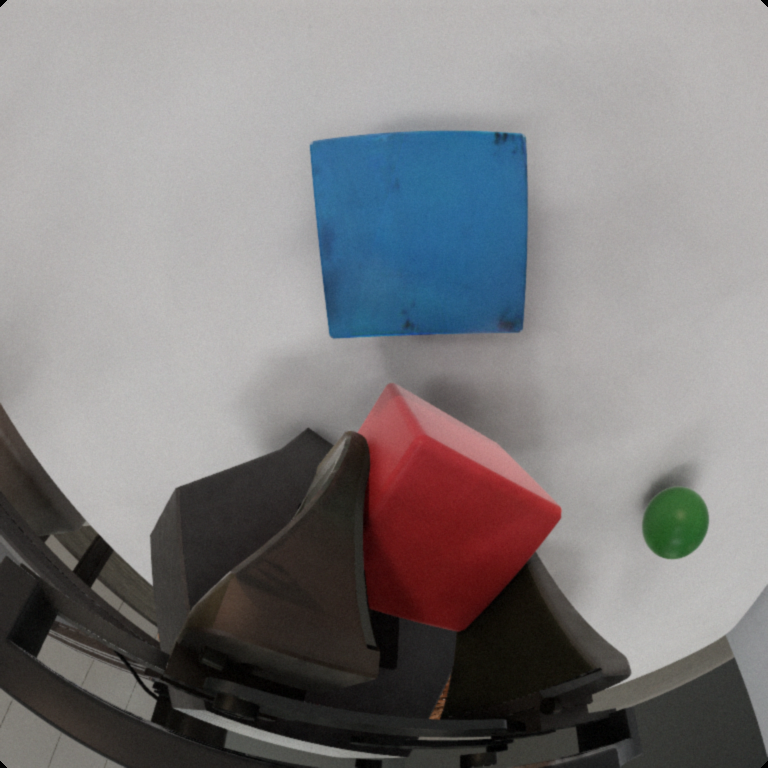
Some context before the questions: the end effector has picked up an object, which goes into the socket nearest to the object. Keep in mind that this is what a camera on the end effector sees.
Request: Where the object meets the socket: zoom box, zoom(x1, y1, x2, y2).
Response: zoom(130, 310, 560, 740)
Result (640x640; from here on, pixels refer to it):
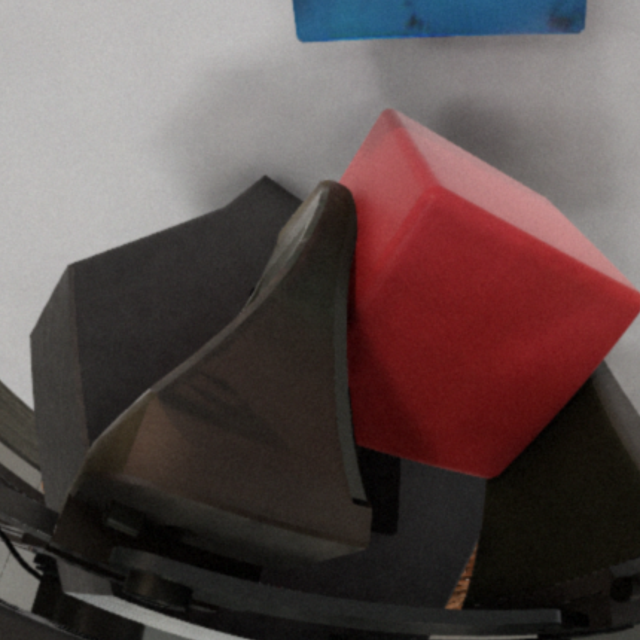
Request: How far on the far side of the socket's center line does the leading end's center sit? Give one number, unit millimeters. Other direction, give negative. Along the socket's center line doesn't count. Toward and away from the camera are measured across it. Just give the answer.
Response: +2.3
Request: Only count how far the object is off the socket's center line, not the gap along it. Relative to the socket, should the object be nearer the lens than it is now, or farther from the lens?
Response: Nearer
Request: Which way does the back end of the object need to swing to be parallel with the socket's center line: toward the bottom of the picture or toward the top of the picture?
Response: down
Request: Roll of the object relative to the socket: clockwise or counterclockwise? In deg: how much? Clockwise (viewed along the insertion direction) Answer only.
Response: 0 degrees
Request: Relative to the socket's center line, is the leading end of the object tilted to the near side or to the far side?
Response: near side
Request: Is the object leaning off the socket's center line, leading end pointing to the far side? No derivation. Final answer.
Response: no
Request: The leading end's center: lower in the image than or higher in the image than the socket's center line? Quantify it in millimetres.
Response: 0.6 mm higher
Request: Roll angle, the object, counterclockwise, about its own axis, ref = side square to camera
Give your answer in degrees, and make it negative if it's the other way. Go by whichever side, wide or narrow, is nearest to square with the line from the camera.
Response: +30
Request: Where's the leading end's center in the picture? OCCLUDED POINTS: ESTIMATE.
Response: (377, 376)
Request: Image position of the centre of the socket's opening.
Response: (320, 411)
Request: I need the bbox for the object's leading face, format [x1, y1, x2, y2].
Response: [271, 275, 493, 484]
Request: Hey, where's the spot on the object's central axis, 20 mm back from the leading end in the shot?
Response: (428, 311)
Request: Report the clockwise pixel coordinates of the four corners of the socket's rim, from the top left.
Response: (253, 283), (404, 369), (397, 538), (196, 464)
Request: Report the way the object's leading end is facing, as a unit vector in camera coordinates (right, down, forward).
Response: [-0.53, 0.84, 0.15]
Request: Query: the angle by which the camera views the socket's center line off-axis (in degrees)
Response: 42
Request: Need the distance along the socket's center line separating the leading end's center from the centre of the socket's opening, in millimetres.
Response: 19.3
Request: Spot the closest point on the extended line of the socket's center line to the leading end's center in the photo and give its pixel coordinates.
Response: (372, 382)
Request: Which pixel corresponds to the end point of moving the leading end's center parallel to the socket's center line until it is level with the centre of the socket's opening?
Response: (325, 406)
